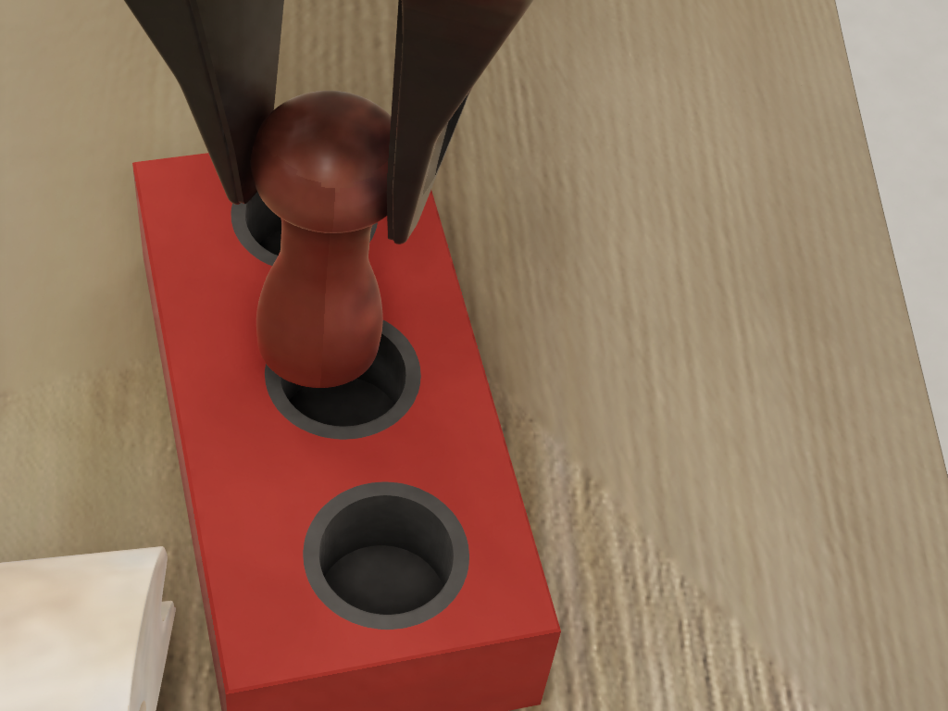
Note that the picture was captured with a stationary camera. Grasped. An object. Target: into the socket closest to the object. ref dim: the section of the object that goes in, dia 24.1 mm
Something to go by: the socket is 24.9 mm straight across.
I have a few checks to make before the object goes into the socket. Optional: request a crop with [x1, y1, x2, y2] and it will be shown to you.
[70, 10, 620, 560]
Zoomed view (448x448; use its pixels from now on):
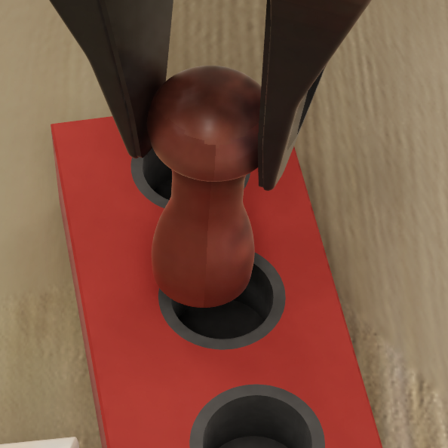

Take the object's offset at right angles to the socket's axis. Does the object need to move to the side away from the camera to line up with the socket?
No

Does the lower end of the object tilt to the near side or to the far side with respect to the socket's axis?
near side

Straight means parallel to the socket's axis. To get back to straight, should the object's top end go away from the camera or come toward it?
Toward

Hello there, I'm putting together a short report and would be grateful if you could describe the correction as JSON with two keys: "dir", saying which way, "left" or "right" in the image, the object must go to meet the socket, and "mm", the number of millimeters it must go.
{"dir": "right", "mm": 5.1}

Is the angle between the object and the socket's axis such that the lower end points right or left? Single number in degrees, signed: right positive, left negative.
-2

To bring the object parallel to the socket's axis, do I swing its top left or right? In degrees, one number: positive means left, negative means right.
2

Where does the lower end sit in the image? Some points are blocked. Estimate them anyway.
(201, 271)

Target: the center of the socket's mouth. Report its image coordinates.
(222, 295)

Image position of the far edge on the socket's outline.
(223, 253)

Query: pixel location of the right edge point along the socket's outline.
(273, 297)

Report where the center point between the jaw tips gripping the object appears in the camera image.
(211, 168)

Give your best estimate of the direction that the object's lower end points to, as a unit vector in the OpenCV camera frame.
[-0.11, 0.65, 0.75]

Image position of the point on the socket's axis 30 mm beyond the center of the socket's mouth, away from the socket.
(225, 221)

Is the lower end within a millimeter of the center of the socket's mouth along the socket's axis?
no

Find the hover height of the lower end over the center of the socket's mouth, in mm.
8.2 mm

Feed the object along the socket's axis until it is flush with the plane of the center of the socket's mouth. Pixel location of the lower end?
(201, 290)
